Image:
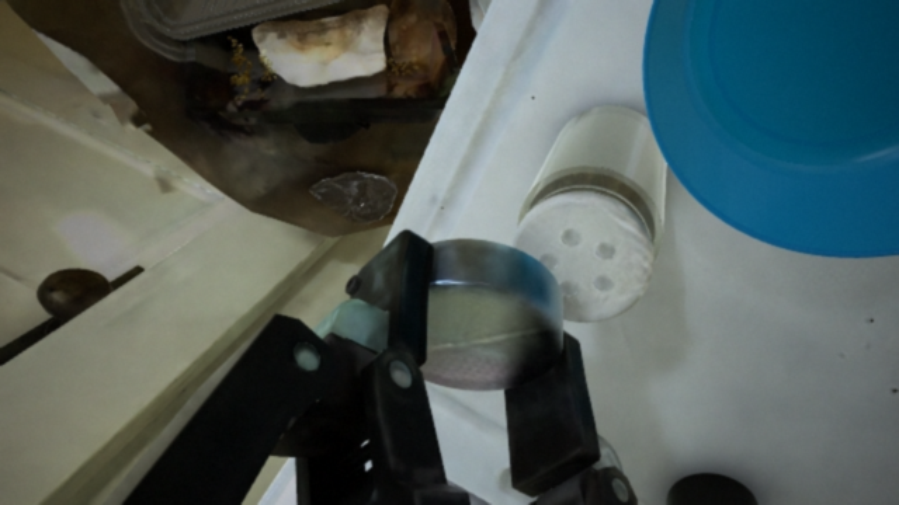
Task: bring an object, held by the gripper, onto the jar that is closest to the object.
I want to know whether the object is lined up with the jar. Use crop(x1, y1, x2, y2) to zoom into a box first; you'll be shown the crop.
crop(250, 45, 710, 505)
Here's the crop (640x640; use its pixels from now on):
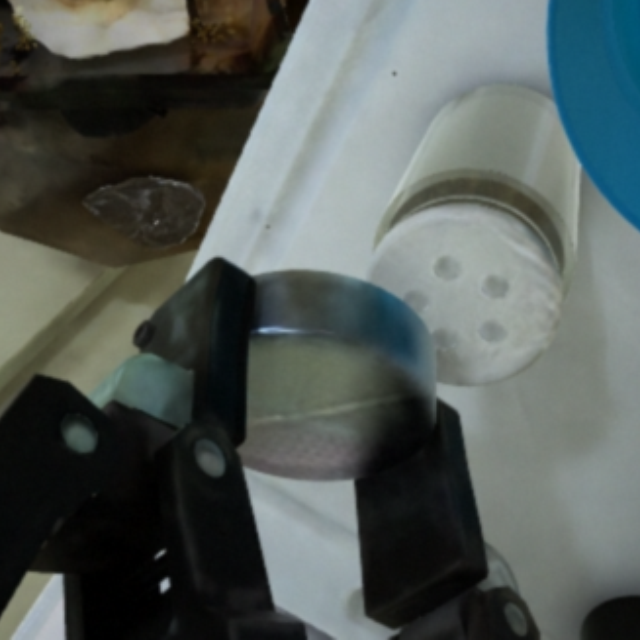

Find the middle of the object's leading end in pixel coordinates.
(311, 351)

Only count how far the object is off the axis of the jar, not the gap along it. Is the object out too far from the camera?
Yes

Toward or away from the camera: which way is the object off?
Away from the camera

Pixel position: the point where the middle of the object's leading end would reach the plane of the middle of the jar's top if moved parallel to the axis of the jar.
(341, 293)

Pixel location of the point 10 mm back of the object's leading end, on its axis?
(306, 396)

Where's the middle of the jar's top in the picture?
(458, 305)

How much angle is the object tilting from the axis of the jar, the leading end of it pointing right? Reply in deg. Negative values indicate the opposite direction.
-15

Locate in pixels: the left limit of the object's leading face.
(189, 328)

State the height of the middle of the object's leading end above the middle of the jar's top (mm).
24

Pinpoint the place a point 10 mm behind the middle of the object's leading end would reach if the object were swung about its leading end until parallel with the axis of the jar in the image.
(295, 380)

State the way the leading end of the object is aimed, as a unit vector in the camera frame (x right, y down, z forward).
[0.11, -0.74, 0.66]

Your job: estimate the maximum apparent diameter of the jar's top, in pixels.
201

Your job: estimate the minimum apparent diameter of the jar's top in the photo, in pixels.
172

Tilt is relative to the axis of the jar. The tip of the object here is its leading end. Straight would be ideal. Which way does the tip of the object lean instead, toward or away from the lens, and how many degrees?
Toward the lens, 17°

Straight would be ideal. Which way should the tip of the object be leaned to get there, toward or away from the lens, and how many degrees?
Away from the lens, 17°

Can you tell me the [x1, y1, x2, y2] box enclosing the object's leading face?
[190, 267, 435, 421]
